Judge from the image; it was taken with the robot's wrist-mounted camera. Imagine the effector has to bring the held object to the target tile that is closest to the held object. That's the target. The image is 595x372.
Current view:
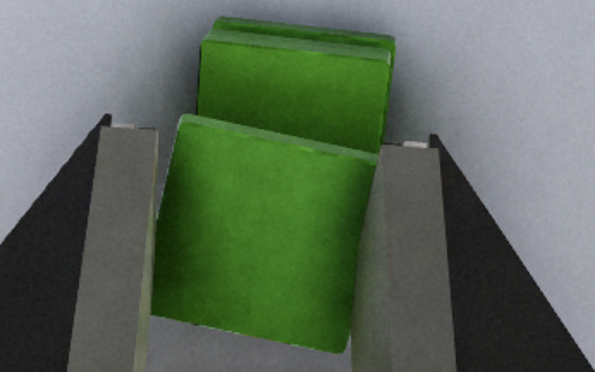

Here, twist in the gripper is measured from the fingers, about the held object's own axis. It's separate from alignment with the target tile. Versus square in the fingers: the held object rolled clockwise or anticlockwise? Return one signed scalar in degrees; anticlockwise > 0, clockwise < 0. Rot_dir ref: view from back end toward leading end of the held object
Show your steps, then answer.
Across its leading end, its midline runs from [158, 208] to [369, 253]
Square in the fingers, that would run from [156, 223] to [372, 239]
So it's rolled about 9° clockwise
Final answer: -9
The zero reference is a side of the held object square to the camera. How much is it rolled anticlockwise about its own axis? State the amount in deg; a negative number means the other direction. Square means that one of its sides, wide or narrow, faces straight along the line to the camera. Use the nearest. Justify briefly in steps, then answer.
Across its leading end, its midline runs from [158, 208] to [369, 253]
Square to the camera, that would run from [156, 233] to [373, 229]
So it's rolled about 15° clockwise
Final answer: -15
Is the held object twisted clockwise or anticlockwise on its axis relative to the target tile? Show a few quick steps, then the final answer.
Across its leading end, its midline runs from [158, 208] to [369, 253]
Matched to the target tile, that would run from [156, 223] to [372, 239]
So it's rolled about 9° clockwise
Final answer: Clockwise
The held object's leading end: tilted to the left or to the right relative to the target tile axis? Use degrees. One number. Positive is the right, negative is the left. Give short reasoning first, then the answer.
Leading end at [264, 231]
10 mm back along its center line: [265, 273]
If it were straight, that would be at [253, 271]
The difference has a component of 11.8 px to the right
At about 8.99 px/mm, that's 11.8 / 8.99 = 1.3 mm
Its back end leans asin(1.3 / 10) = 7° that way, so its leading end points to the left
Final answer: -7
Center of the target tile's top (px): [285, 137]
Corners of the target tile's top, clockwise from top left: [199, 38], [391, 60], [369, 233], [187, 209]
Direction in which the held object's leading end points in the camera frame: [0.04, -0.38, 0.92]
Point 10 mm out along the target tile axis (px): [277, 166]
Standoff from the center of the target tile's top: 28.2 mm
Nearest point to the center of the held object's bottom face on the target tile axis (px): [260, 228]
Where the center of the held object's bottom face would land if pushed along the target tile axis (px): [289, 140]
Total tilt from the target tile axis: 8°
